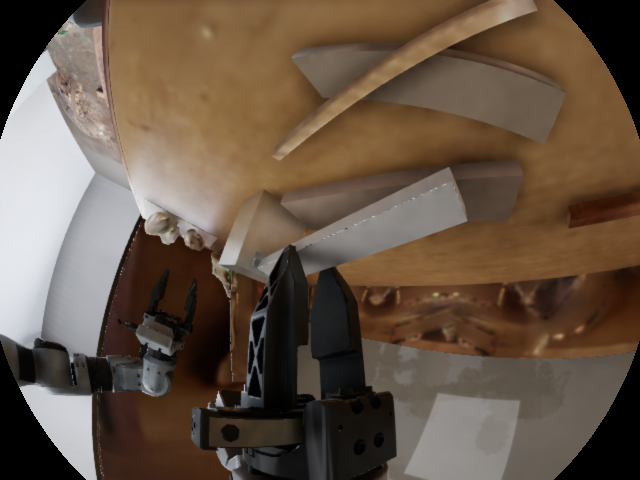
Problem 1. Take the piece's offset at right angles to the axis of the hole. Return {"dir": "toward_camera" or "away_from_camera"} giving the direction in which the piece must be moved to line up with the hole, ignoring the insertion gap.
{"dir": "toward_camera"}

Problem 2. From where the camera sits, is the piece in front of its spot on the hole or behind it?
behind

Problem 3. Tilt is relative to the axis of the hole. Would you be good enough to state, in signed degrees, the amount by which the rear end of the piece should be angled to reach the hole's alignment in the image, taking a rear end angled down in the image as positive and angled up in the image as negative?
+11°

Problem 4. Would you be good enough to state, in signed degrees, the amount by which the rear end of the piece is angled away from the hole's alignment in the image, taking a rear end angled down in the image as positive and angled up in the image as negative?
-11°

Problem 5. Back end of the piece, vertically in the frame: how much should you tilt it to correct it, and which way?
11°, down

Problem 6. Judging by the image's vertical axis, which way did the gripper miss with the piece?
Down

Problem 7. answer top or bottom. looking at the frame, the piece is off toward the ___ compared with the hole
bottom

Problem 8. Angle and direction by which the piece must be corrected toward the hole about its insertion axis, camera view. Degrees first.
11° counterclockwise

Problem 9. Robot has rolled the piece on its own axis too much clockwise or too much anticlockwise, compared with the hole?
clockwise

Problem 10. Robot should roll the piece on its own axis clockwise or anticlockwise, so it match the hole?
anticlockwise

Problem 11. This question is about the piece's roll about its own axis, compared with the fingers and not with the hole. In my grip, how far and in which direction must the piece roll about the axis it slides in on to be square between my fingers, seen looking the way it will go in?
14° counterclockwise

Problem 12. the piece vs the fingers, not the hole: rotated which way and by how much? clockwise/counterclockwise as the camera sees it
clockwise, 14°

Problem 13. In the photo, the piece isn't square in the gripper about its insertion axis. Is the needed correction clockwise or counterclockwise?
Counterclockwise

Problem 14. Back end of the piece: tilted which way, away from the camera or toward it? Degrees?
Toward the camera, 3°
